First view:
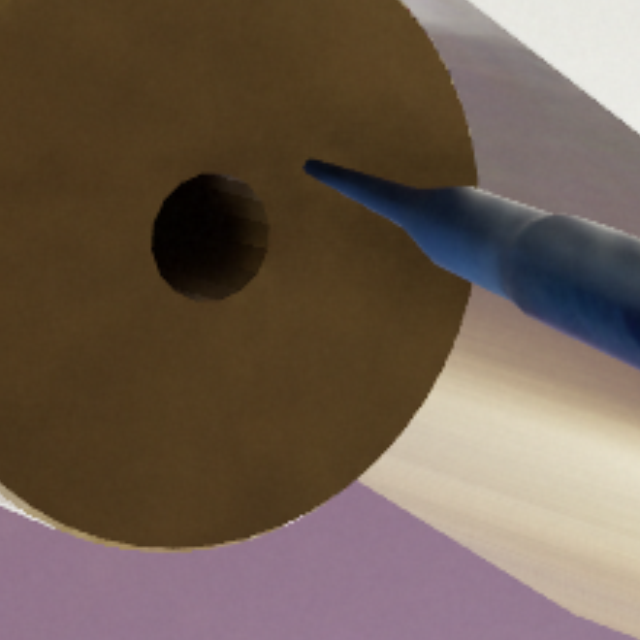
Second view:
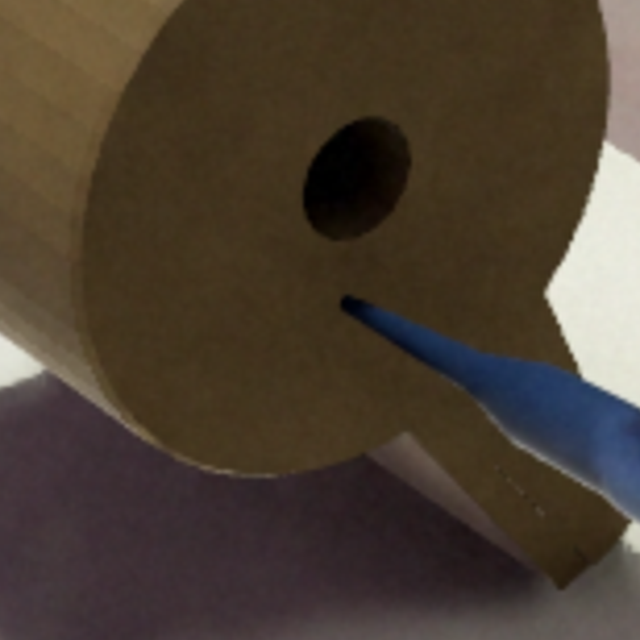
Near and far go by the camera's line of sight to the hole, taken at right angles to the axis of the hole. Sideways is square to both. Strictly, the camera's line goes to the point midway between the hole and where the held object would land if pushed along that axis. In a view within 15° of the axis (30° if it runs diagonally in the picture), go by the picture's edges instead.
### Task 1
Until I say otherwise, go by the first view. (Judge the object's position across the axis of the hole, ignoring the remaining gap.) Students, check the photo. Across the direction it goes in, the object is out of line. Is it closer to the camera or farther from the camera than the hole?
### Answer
Farther

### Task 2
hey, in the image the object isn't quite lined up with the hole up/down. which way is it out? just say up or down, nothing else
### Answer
up

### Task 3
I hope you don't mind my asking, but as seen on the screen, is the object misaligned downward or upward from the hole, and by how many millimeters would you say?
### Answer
Upward, 5.4 mm

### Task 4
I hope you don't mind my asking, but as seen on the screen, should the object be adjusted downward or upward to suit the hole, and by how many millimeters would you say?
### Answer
Downward, 5.4 mm

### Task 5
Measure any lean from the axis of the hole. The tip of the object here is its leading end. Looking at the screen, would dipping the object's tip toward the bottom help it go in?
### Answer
Yes

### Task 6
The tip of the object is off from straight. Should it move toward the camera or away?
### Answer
toward

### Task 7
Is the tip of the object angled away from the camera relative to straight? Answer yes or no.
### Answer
yes
